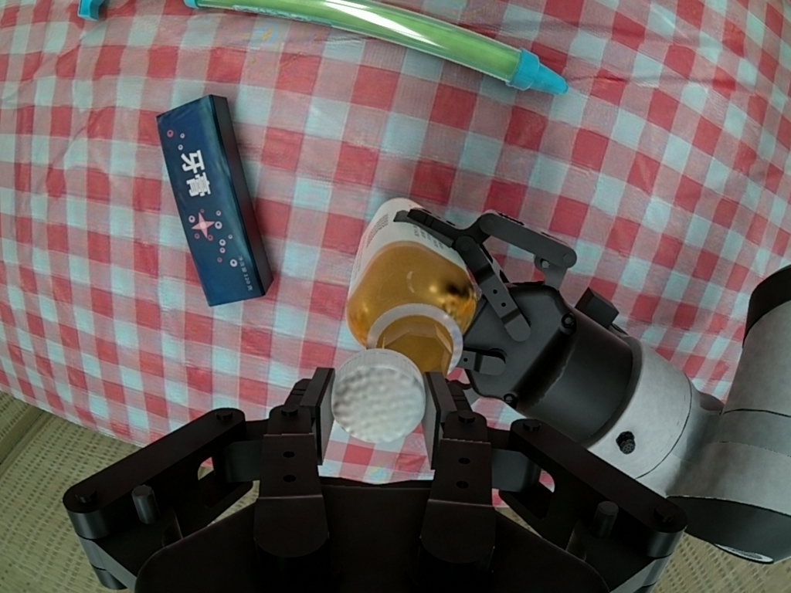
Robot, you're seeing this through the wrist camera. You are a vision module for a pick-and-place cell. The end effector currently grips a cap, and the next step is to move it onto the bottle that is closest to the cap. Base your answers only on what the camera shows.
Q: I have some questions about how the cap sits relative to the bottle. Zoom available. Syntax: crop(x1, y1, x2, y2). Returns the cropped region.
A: crop(260, 310, 470, 520)
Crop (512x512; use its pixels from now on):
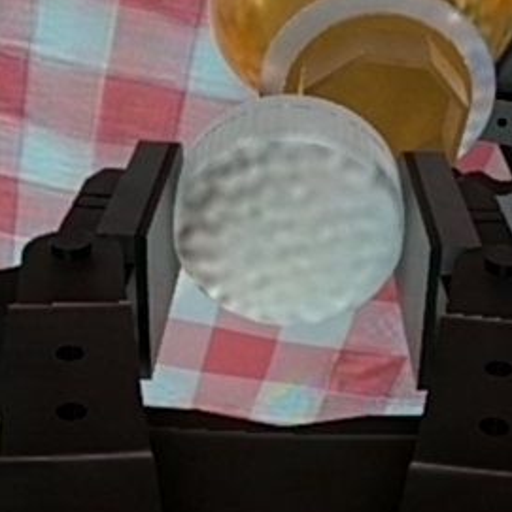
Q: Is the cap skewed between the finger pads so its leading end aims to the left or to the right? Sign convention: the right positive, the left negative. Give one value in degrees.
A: 0
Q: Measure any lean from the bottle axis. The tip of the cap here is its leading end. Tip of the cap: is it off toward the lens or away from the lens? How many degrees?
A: Away from the lens, 8°
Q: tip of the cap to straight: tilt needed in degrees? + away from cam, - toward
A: -8°
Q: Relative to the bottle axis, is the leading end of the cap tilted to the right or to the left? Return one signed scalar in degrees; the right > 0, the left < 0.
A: -1
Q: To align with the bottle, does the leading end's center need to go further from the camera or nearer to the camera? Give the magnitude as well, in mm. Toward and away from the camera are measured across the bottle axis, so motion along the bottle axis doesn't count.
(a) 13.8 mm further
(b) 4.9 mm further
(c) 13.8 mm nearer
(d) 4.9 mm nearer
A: d
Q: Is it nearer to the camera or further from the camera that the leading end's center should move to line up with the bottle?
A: Nearer
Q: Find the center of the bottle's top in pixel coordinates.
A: (381, 129)
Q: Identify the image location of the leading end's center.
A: (289, 193)
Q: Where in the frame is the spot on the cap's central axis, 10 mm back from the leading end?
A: (288, 226)
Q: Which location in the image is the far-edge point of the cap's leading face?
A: (294, 282)
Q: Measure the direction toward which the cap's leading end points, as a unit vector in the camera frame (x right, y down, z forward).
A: [-0.02, -0.30, 0.95]
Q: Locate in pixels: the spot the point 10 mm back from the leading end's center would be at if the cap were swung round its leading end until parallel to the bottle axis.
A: (288, 233)
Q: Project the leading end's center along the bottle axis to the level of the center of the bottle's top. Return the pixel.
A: (291, 155)
